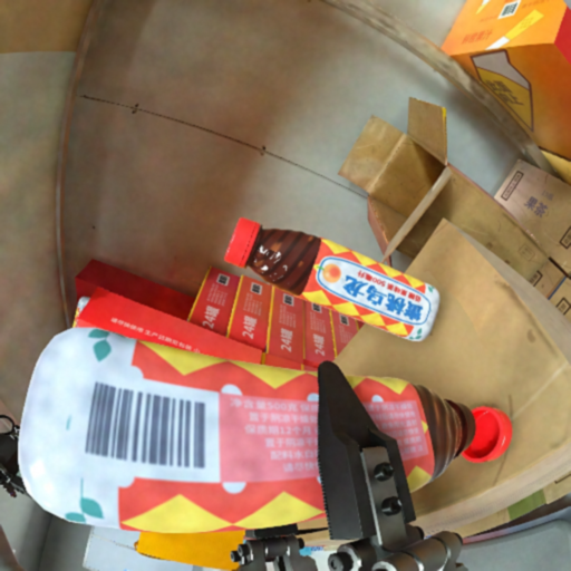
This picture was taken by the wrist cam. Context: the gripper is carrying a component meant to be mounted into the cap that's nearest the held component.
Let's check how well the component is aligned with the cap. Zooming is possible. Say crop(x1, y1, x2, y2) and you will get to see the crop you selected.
crop(250, 220, 570, 540)
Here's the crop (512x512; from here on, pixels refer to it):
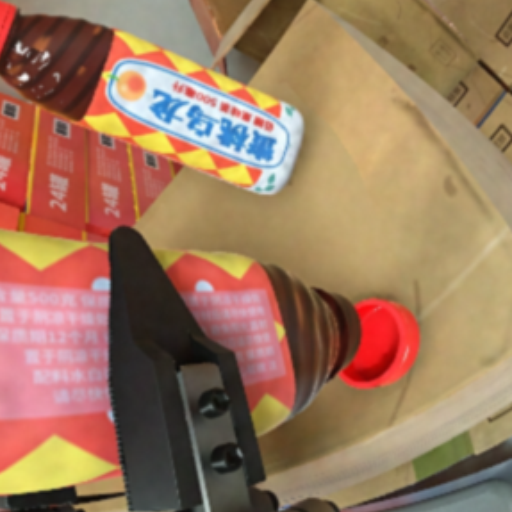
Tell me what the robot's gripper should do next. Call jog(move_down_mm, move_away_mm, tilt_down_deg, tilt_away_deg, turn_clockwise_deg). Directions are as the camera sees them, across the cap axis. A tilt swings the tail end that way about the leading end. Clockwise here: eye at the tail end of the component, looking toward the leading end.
jog(2.9, -0.5, -10, 7, 0)
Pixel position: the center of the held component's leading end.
[324, 333]
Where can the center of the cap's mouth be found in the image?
[366, 343]
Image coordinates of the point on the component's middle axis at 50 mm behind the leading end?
[242, 350]
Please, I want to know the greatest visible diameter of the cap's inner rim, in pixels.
79 px
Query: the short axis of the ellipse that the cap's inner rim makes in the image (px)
61 px
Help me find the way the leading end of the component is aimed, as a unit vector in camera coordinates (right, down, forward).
[0.89, 0.22, 0.39]
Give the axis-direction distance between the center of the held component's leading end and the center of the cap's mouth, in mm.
31.8 mm
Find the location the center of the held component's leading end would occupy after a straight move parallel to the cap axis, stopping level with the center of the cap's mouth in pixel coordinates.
[366, 337]
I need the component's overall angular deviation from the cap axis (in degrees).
12°
